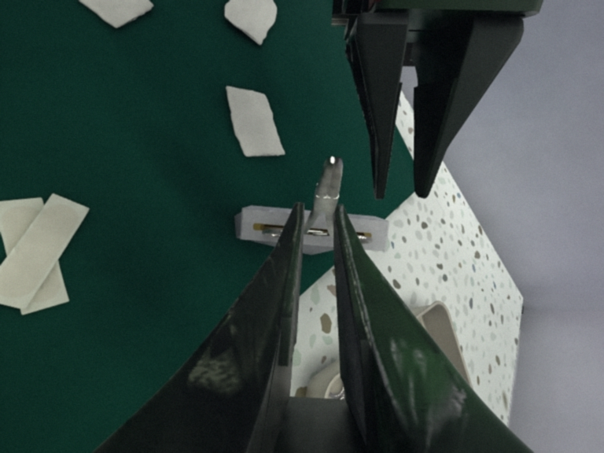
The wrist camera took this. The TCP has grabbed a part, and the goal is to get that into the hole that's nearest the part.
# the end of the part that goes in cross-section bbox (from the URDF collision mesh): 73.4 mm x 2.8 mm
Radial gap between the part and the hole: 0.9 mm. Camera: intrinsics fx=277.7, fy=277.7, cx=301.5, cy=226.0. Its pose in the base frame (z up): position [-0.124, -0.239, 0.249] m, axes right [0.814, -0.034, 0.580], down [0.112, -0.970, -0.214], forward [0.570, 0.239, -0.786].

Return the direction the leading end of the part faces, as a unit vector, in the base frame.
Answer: [0.60, 0.08, -0.80]
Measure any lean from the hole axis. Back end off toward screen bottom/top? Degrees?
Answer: Toward screen top, 16°
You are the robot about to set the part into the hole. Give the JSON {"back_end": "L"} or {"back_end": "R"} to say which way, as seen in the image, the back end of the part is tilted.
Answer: {"back_end": "L"}
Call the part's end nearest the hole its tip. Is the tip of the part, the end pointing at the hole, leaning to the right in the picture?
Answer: Yes
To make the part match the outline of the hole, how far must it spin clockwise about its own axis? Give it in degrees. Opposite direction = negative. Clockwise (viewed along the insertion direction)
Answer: 1
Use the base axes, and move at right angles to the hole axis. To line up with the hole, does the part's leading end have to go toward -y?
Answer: No
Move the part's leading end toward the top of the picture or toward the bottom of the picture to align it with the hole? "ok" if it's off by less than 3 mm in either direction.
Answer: Up
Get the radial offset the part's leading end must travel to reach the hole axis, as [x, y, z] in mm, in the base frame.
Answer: [-3.1, 4.9, 0.1]
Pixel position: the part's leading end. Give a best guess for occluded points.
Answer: x=316, y=239
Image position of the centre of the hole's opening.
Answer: x=312, y=231
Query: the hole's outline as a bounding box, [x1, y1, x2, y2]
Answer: [259, 223, 364, 239]
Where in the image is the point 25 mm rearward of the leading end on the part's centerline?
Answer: x=317, y=234
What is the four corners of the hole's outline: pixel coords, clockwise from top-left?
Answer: x=260, y=223, x=364, y=232, x=364, y=239, x=259, y=230
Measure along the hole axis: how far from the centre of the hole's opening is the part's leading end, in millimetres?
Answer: Hard to tell from nearly end-on: probably 0 to 16 mm. A look from the side would settle it.
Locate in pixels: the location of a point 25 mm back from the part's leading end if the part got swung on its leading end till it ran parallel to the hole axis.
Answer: x=318, y=245
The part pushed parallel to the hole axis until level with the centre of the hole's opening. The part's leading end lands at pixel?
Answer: x=316, y=238
